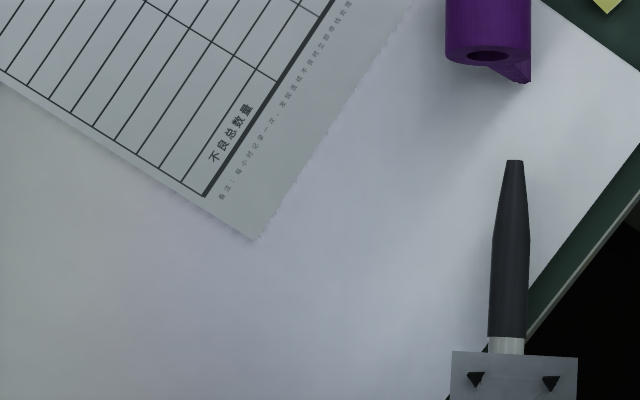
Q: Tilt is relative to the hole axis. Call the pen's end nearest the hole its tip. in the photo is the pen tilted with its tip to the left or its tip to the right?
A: right
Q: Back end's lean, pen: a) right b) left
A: b
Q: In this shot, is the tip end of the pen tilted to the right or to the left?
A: It's tilted to the right.
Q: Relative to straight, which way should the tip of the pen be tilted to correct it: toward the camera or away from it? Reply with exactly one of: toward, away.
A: away
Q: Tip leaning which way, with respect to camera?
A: Toward the camera.
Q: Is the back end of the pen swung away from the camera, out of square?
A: Yes
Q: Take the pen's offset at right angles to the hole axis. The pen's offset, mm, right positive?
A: 7.8 mm
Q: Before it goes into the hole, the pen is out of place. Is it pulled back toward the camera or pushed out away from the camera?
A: Pulled back
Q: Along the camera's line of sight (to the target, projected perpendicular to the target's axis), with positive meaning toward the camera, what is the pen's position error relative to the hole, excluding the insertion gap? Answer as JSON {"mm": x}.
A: {"mm": 3.3}
